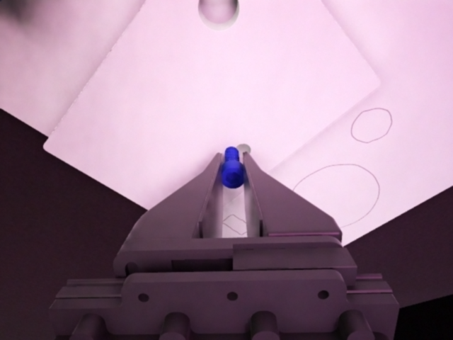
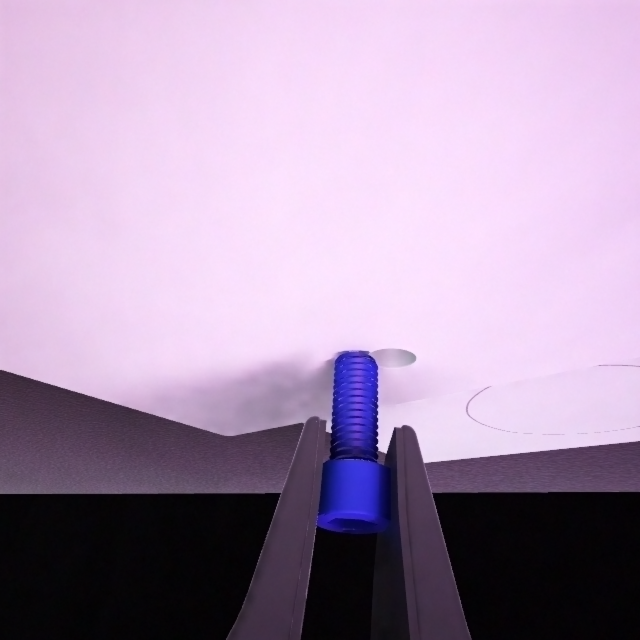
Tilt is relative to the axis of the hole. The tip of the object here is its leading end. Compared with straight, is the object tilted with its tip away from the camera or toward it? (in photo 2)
It's tilted with its tip away from the camera.

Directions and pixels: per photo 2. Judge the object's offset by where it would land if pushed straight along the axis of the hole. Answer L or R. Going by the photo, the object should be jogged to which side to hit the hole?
R

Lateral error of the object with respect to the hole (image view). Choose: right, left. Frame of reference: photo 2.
Left

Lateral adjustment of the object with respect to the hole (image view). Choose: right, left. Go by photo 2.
Right
